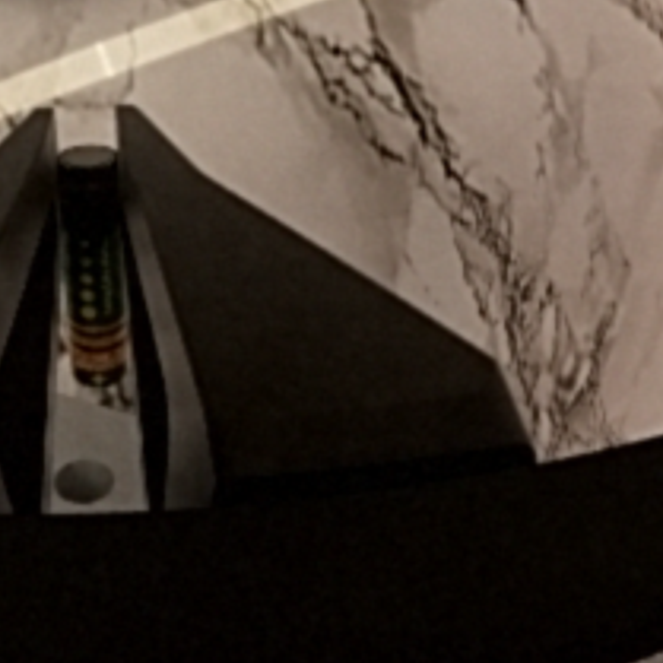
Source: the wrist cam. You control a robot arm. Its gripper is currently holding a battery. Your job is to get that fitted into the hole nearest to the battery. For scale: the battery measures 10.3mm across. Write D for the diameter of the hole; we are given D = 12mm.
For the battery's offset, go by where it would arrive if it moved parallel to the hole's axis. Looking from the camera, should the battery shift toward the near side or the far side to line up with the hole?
Near side
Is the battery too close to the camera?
No.
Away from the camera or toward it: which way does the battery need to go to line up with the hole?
toward
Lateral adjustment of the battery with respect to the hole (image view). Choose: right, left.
Left
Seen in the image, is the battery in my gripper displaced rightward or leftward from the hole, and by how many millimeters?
Rightward, 4.4 mm
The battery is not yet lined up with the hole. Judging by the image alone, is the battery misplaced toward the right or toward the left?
Toward the right
